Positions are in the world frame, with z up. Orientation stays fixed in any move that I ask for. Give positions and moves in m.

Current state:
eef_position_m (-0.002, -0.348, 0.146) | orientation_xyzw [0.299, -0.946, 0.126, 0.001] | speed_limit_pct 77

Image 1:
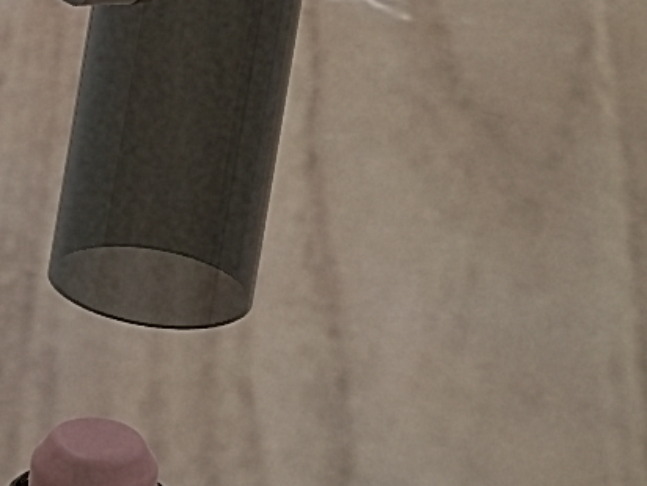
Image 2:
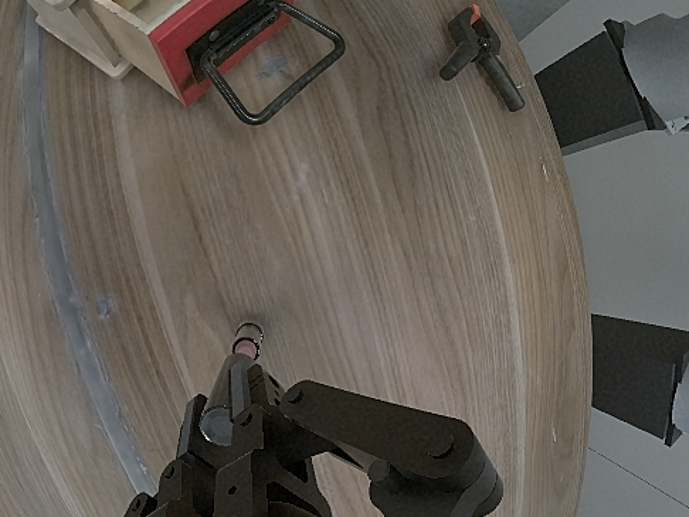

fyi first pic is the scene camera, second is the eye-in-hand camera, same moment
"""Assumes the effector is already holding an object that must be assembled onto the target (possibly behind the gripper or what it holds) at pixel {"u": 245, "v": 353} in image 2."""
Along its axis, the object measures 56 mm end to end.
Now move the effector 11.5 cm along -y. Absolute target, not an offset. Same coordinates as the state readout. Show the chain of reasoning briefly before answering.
Now at (-0.002, -0.348, 0.146)
Move by (0.000, -0.115, 0.000)
x: -0.002 + 0.000 = -0.002
y: -0.348 - 0.115 = -0.463
z: 0.146 + 0.000 = 0.146
So: (-0.002, -0.463, 0.146)
